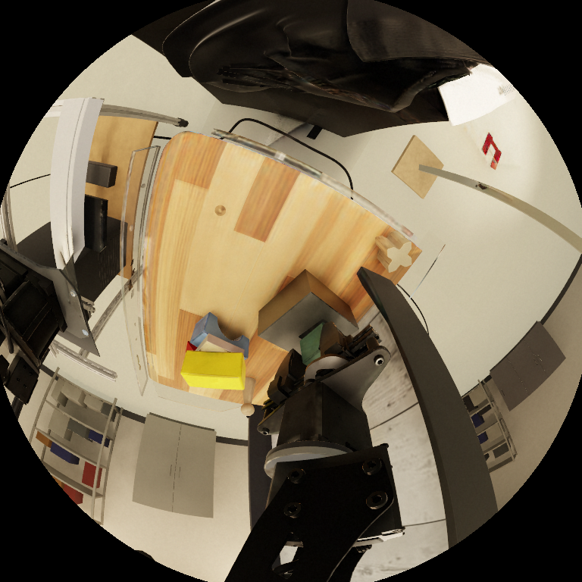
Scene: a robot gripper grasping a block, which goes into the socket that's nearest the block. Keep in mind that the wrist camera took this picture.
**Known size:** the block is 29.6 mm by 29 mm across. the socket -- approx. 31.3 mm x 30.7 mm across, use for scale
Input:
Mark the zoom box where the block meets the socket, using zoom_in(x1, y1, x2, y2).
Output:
zoom_in(280, 290, 380, 390)
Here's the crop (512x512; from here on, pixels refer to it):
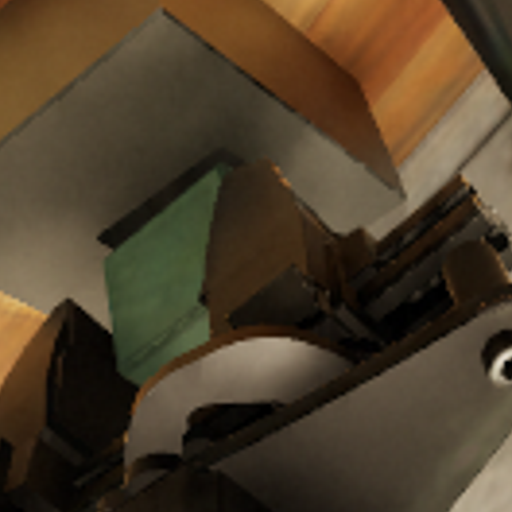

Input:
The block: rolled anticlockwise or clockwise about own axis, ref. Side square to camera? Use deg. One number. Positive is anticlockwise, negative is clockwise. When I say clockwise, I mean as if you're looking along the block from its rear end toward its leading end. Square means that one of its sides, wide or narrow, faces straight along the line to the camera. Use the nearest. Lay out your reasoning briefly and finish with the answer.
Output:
Across its leading end, its midline runs from [152, 297] to [273, 201]
Square to the camera, that would run from [133, 273] to [289, 227]
So it's rolled about 29° anticlockwise
So: 29

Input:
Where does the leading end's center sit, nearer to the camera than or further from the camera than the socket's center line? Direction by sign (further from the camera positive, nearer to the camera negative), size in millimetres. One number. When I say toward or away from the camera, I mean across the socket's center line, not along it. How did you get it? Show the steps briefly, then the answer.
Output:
Leading end at [211, 251], socket at [210, 228]
Gap along the axis ≈ 6.3 mm
Pushed straight in, it lands at [205, 225]
Its miss has a component of 3.7 px nearer to the camera
Scale that way ≈ 3.37 px/mm
Offset = 3.7 / 3.37 = 1.1 mm
So: -1.1

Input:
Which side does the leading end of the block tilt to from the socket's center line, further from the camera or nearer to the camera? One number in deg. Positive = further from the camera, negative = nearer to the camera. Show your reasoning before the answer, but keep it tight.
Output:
If it were straight, the block would be seen about 52° from end-on
It's seen about 40° from end-on
Its rear end leans 52 - 40 = 12° nearer to the camera, so its leading end points further from the camera
So: 12
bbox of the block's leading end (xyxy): [98, 156, 321, 333]
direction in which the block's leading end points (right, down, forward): [-0.06, -0.43, 0.90]
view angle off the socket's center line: 51°
